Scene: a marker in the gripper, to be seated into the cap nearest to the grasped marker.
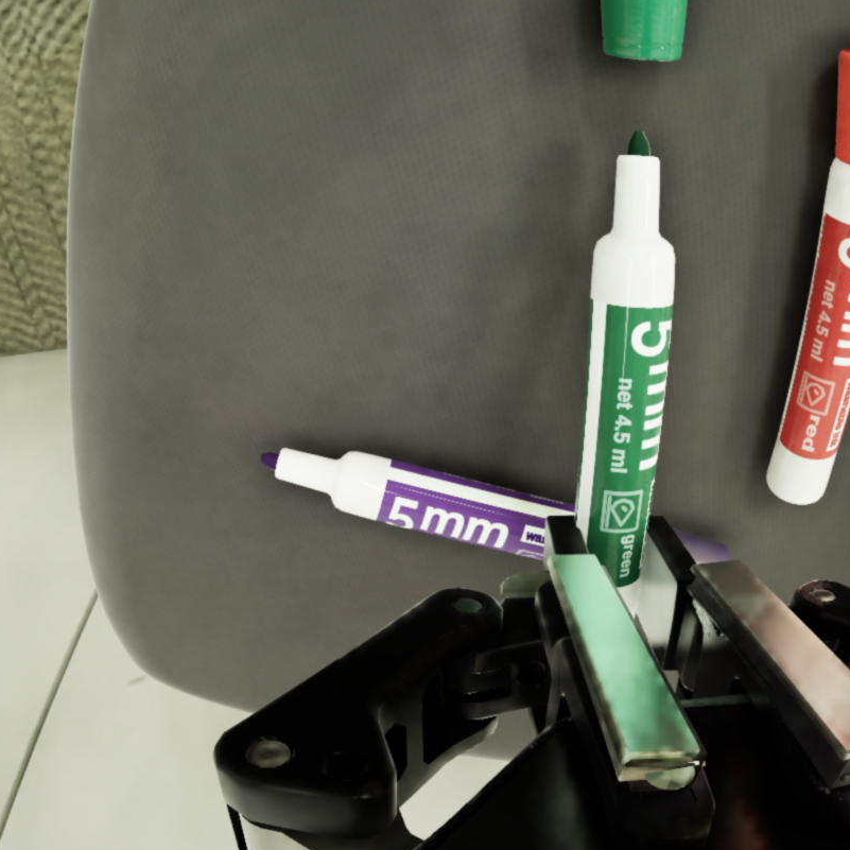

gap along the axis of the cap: 15.6 mm
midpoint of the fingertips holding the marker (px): (602, 553)
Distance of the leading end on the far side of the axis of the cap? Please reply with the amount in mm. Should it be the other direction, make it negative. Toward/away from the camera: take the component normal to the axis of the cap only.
-2.0
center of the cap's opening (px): (642, 55)
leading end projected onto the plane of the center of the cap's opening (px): (642, 56)
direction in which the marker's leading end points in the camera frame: [0.00, -0.94, -0.34]
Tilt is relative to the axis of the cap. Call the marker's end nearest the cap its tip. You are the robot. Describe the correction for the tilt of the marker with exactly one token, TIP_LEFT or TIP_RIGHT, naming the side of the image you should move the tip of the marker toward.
TIP_RIGHT
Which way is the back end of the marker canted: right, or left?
It's canted right.
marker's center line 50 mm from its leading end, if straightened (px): (621, 342)
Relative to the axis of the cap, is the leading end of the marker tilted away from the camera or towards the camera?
away
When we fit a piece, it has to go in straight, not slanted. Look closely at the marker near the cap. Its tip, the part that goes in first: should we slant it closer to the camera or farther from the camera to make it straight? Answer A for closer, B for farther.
A
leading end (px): (639, 131)
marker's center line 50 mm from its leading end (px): (626, 368)
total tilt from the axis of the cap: 16°
